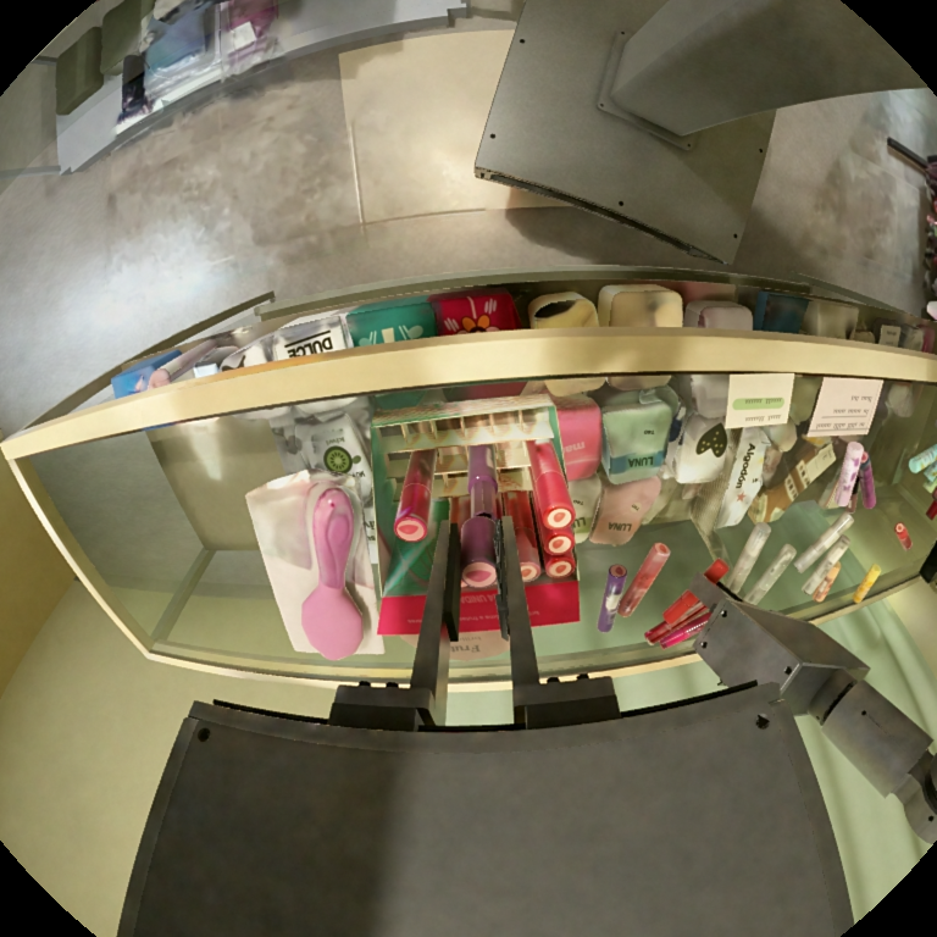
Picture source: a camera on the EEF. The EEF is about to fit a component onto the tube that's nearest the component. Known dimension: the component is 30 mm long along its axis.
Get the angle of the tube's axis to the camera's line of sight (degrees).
40
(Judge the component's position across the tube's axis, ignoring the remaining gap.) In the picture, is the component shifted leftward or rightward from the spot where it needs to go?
It's shifted leftward.
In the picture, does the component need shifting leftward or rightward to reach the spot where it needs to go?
It needs shifting rightward.
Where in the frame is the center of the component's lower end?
[479, 530]
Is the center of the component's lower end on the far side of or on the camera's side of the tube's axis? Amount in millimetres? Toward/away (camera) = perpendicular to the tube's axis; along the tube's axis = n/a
5.7 mm to the camera's side
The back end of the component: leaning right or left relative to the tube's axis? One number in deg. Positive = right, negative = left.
-1
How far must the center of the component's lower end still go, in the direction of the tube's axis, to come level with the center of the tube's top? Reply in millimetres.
14.2 mm
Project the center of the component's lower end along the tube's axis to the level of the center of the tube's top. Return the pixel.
[479, 511]
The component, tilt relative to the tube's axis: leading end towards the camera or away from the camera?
away
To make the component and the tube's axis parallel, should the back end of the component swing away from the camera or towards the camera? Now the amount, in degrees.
4° away
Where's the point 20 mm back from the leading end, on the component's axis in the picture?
[479, 558]
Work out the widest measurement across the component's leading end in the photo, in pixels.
36
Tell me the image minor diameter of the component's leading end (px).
29
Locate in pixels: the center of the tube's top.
[484, 520]
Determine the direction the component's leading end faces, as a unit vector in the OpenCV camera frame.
[0.03, -0.48, 0.88]
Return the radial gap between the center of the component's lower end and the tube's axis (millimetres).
6.1
